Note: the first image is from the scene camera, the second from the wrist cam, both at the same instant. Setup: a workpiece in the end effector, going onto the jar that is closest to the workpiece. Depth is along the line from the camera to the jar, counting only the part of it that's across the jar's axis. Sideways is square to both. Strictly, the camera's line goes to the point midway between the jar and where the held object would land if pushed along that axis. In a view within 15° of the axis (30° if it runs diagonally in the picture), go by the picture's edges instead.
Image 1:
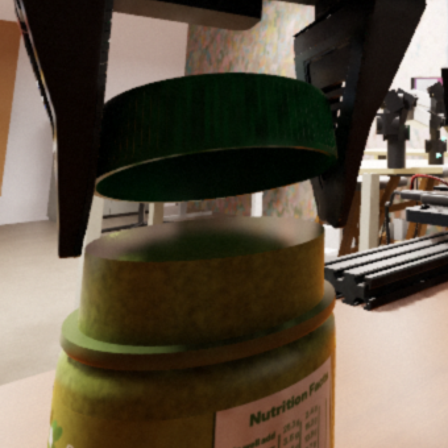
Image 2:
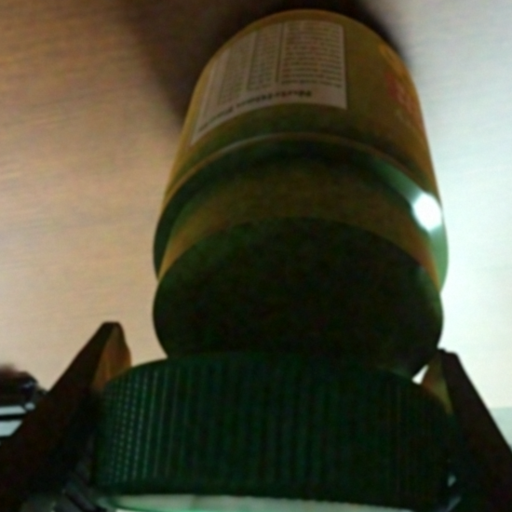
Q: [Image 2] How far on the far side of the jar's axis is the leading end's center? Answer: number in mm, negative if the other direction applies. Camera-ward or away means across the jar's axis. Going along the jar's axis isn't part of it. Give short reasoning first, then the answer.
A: Image 2: leading end at (275, 414), jar at (297, 339)
Image 1: leading end at (223, 178), jar at (214, 233)
Let g be the gap along the axis, d the offset away from image 2's camera, and s the offset to the right in image 2
s ≈ -3.7 mm
In image 2 it looks 15.3 mm out along the axis: 0.76 g + 0.65 d + 0.01 s = 15.3
In image 1 it looks 15.4 mm out along the axis: 0.99 g + 0.16 d - 0.04 s = 15.4
Solving: g = 14.3 mm, d = 6.9 mm
=> 6.9
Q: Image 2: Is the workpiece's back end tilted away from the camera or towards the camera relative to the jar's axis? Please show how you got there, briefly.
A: If it were straight, the workpiece would be seen about 58° from end-on
It's seen about 75° from end-on
Its back end leans 75 - 58 = 17° away from the camera, so its leading end points towards the camera
=> away
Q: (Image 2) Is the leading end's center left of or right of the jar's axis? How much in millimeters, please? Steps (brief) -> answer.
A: Leading end at (275, 414), jar at (297, 339)
Gap along the axis ≈ 14.3 mm
Pushed straight on, it lands at (279, 359)
Its miss has a component of 17.0 px left
Scale that way ≈ 4.66 px/mm
Offset = 17.0 / 4.66 = 3.6 mm
=> 3.6 mm left
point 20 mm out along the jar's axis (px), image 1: (218, 159)
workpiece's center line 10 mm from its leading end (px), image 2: (272, 462)
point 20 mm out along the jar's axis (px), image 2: (293, 421)
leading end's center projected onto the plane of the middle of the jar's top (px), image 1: (221, 228)
